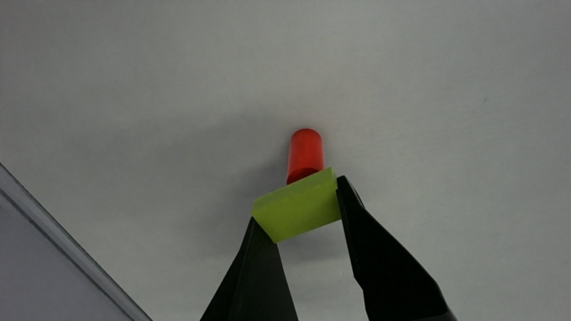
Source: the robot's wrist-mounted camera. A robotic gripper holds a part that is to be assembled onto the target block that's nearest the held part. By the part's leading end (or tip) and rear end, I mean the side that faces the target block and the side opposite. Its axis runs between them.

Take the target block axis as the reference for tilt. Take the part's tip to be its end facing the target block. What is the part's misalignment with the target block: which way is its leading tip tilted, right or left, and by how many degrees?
Right, 3 degrees

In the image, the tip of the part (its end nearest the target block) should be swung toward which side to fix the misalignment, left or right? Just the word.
left

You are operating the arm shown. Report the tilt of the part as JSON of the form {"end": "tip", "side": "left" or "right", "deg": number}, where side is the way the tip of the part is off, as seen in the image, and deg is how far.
{"end": "tip", "side": "right", "deg": 3}

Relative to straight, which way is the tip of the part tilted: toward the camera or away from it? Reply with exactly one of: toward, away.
away

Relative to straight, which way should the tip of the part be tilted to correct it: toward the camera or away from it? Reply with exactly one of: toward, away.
toward

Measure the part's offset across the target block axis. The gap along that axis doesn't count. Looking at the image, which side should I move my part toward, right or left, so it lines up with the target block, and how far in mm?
Right, 2 mm

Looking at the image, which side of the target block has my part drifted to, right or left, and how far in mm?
Left, 2 mm
